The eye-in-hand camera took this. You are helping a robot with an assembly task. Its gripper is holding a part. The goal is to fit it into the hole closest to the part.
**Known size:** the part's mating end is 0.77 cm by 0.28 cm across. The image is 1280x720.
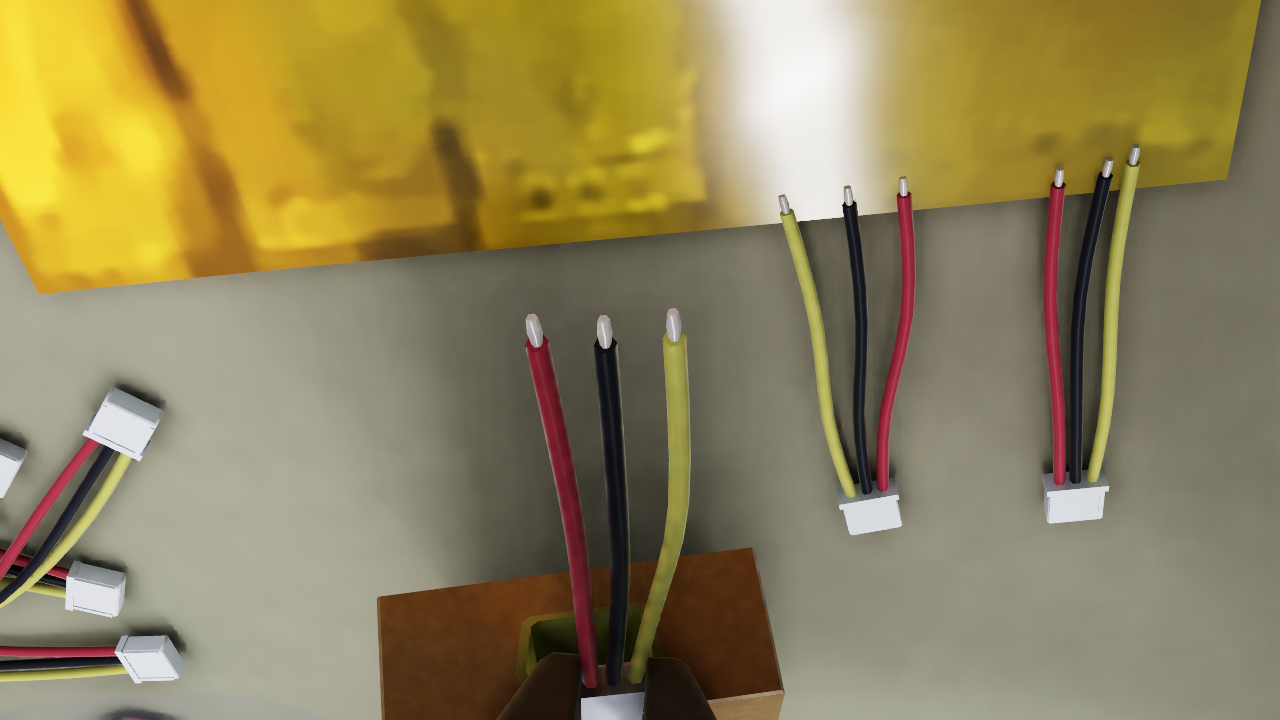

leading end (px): (610, 710)
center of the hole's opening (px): (587, 648)
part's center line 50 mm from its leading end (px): (644, 350)
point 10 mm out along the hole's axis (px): (583, 602)
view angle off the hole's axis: 22 deg
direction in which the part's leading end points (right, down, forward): [-0.06, 0.61, 0.79]
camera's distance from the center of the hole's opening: 12.3 cm
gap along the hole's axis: 0.4 mm
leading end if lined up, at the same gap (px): (587, 646)
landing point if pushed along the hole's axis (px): (610, 712)

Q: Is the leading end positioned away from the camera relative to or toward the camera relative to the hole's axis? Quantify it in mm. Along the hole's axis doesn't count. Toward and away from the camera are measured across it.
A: toward, 5.9 mm

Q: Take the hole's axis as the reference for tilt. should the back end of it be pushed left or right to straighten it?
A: left

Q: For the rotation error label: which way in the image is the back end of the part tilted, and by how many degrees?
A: Right, 4°

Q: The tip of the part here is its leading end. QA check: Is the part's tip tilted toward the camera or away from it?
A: The tip is tilted 4° toward the camera.

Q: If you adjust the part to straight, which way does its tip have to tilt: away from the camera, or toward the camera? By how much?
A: Away from the camera, 4 degrees
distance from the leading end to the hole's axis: 6.1 mm
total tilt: 5 deg
